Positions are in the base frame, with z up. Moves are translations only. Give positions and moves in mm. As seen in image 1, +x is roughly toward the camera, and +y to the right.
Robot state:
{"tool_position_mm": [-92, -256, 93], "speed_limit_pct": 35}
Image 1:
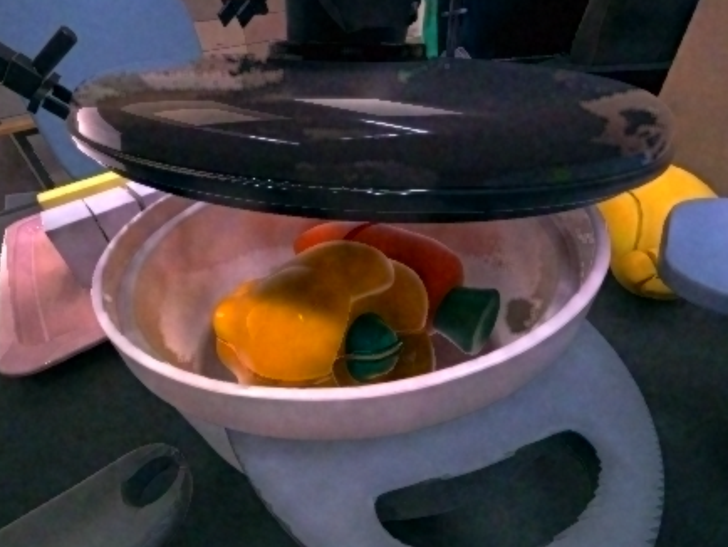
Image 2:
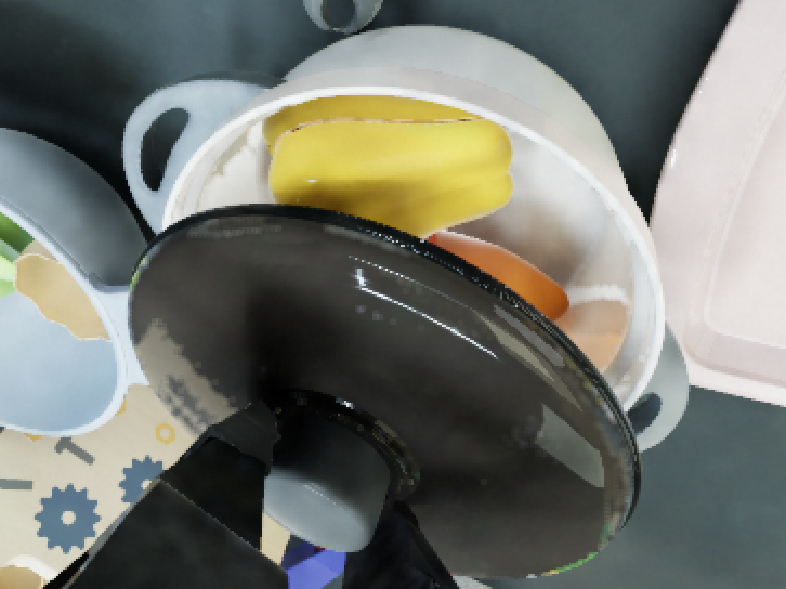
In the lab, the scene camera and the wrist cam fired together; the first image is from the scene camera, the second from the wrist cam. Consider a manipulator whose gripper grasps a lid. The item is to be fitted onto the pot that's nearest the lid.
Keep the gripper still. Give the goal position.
[-92, -256, 93]
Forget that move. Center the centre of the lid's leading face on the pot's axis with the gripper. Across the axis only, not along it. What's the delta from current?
[5, -7, 0]
